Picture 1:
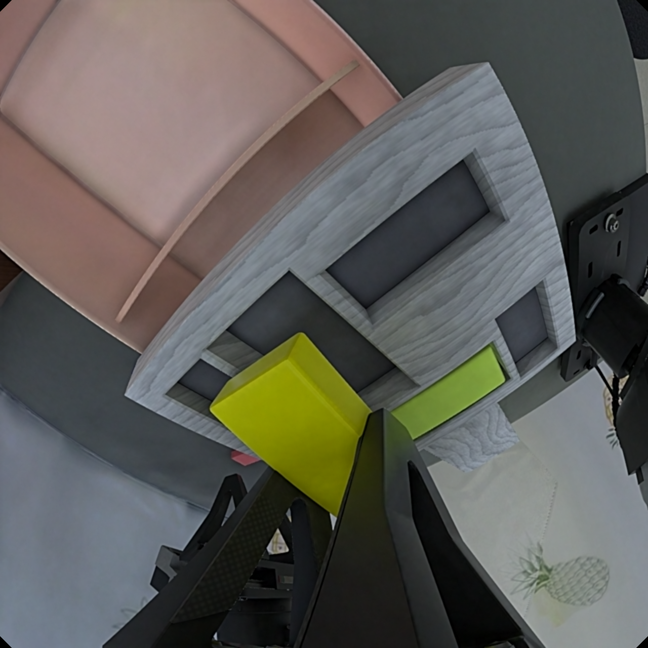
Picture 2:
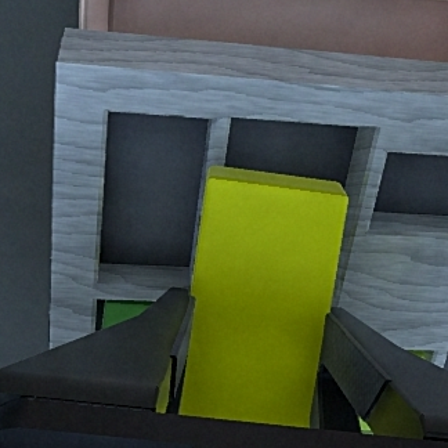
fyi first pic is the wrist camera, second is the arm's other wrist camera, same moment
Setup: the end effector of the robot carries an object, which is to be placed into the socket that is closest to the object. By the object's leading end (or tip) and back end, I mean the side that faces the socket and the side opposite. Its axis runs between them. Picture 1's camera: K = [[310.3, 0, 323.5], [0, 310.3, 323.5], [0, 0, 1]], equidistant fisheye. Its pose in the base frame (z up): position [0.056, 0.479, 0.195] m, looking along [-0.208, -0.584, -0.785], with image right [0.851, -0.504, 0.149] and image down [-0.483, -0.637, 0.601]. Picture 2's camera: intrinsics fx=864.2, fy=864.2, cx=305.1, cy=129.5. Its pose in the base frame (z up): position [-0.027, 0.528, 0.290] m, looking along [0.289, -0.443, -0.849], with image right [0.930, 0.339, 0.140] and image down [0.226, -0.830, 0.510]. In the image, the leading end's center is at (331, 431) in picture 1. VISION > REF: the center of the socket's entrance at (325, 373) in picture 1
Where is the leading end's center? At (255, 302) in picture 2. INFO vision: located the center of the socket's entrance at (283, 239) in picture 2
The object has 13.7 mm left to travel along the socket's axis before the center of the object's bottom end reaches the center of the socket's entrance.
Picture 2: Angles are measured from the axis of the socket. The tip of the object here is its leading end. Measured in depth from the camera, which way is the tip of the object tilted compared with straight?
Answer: Away from the camera

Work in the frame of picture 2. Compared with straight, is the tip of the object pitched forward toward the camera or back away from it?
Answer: The tip is pitched back away from the camera.

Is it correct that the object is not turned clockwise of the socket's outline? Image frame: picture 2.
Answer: No

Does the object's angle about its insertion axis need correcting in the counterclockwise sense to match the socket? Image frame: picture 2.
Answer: Yes.

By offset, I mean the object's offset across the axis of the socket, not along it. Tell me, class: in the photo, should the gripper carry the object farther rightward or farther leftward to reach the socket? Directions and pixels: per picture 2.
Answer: It should carry it farther rightward.

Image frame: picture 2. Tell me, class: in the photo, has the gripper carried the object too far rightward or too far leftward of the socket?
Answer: It has carried it too far leftward.

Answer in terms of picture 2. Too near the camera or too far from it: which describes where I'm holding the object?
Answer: Too far from it.

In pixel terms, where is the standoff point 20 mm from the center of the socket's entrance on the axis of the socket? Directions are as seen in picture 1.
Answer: (338, 431)

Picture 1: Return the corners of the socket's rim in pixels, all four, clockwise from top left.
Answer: (203, 350), (289, 268), (420, 386), (346, 432)

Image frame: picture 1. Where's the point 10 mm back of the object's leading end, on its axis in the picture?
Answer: (325, 457)

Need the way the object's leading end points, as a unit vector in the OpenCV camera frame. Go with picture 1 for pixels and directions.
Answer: [0.17, -0.42, 0.89]

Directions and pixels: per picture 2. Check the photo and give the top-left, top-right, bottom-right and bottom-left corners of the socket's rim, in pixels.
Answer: (229, 116), (379, 128), (328, 340), (198, 337)

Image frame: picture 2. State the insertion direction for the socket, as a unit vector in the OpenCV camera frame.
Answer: [-0.14, -0.51, 0.85]

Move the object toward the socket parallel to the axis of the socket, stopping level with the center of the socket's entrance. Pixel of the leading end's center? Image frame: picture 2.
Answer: (250, 262)

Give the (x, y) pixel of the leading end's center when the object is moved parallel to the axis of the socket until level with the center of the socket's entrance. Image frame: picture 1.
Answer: (324, 394)
